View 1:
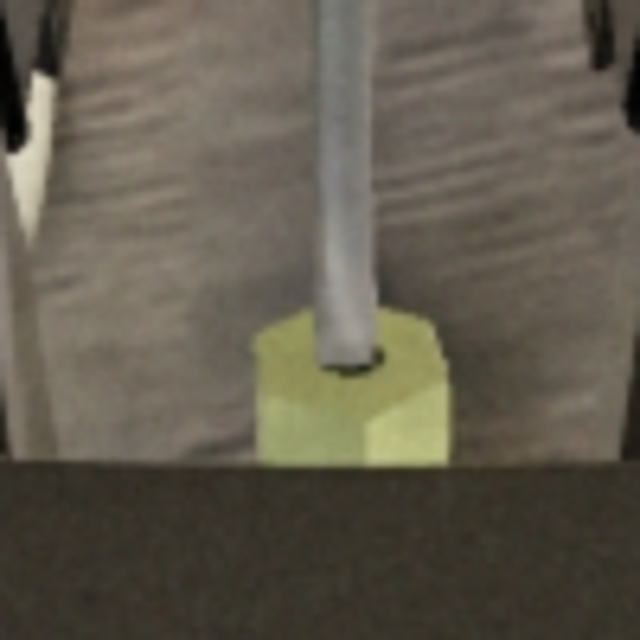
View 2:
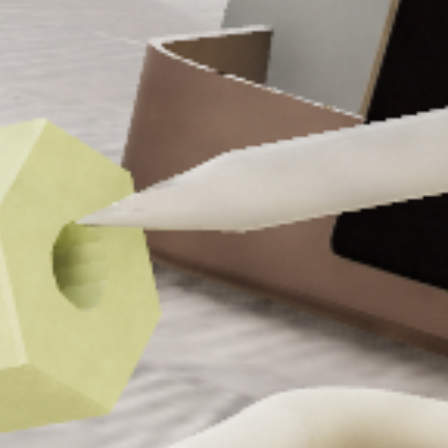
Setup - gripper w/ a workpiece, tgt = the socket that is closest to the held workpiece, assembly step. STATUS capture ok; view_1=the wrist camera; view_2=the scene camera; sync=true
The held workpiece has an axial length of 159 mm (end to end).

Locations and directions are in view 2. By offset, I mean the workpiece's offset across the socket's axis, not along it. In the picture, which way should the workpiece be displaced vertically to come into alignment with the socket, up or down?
Down

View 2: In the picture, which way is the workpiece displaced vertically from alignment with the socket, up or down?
Up

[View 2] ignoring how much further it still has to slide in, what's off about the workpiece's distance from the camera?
it's too far
